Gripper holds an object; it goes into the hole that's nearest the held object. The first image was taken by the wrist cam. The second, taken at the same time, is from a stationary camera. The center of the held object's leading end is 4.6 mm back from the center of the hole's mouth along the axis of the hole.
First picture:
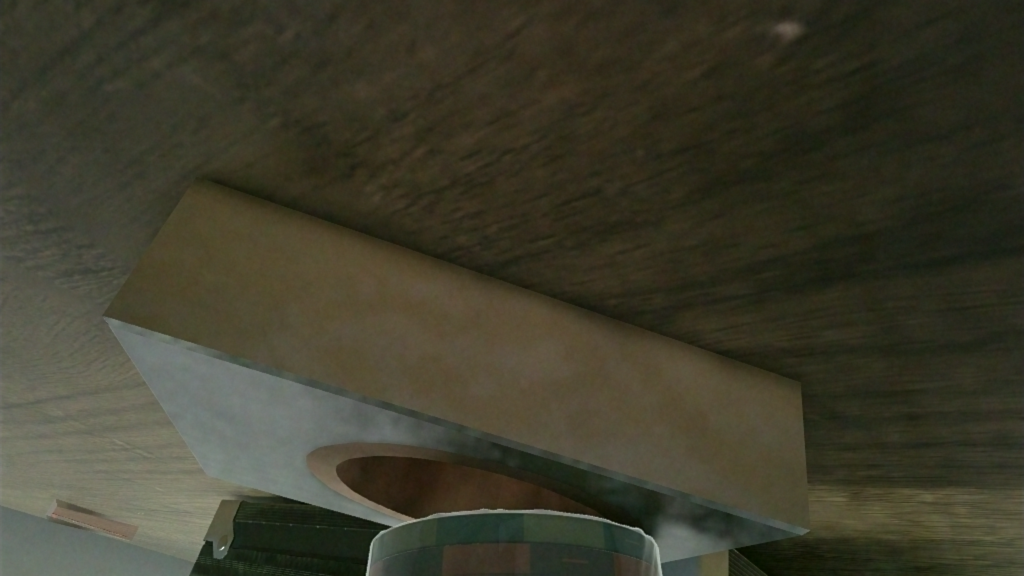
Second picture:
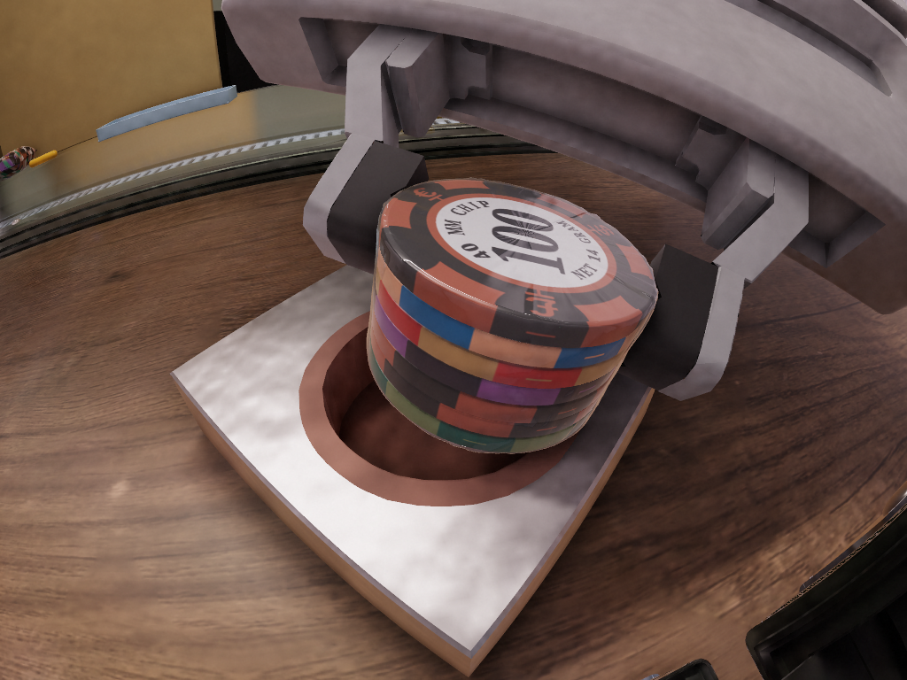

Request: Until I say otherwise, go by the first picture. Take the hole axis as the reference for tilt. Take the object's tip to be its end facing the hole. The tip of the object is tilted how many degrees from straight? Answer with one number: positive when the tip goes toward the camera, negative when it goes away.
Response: -4°
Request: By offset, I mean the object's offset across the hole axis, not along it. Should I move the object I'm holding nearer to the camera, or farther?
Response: I should move it farther.
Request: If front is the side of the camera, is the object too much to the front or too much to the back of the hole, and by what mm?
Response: Too much to the front, 3 mm.
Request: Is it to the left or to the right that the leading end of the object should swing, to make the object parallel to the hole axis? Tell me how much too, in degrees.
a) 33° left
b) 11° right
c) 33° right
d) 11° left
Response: b
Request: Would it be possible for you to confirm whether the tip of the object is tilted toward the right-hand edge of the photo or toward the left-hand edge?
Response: It is tilted toward the left-hand edge.
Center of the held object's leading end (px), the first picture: [514, 547]
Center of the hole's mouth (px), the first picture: [474, 508]
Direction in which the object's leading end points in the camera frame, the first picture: [0.01, -0.80, 0.59]
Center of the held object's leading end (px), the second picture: [485, 359]
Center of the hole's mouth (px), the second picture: [442, 377]
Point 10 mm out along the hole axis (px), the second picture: [440, 334]
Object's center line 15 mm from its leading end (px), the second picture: [508, 288]
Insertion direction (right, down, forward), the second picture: [0.01, 0.77, 0.64]
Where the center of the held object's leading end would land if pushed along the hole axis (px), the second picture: [485, 378]
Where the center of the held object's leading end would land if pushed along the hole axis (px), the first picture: [520, 514]
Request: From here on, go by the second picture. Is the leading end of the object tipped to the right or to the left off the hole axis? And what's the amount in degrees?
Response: 11° left
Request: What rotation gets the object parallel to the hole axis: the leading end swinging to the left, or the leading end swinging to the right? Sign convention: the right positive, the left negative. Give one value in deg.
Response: +11
